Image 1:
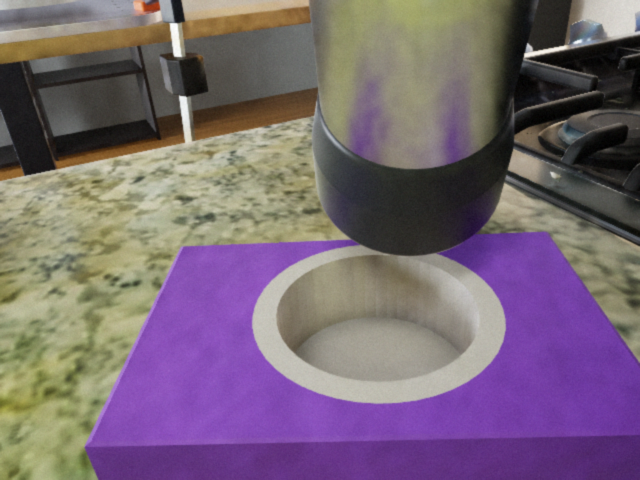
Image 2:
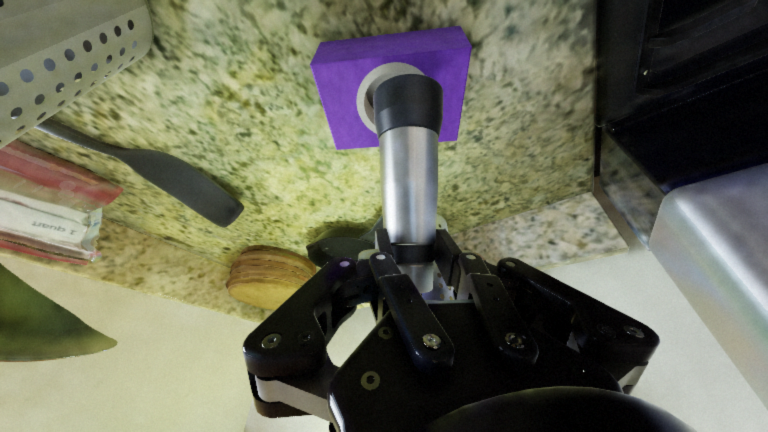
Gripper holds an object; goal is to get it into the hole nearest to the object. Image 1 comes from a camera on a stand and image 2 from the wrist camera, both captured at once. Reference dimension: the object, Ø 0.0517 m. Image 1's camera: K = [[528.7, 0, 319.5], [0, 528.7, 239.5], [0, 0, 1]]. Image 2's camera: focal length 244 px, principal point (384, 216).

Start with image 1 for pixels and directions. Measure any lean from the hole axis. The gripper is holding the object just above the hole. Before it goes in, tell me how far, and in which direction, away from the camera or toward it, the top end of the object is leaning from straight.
32 degrees, toward the camera
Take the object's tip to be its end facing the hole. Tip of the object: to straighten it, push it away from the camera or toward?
Toward
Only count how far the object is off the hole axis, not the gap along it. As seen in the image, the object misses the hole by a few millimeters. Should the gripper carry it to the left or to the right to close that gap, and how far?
To the left, 8 mm
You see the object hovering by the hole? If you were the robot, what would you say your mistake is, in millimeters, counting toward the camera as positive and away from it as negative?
-23 mm
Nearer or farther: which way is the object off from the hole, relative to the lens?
Farther
